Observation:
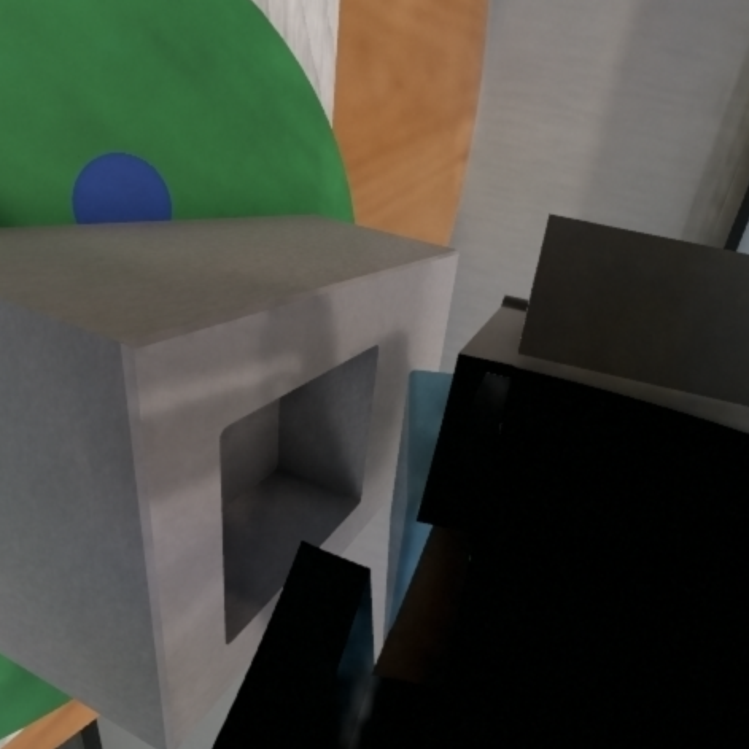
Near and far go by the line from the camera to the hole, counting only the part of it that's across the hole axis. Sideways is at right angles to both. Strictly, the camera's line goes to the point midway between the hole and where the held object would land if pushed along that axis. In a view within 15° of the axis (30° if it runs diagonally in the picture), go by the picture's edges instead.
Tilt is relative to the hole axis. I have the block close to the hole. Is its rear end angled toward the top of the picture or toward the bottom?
Top
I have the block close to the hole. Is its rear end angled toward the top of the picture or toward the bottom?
Top
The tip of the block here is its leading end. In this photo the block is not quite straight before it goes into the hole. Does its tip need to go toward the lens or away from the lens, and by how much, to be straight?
Away from the lens, 19°
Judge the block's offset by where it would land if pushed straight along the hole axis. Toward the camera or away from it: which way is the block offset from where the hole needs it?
Away
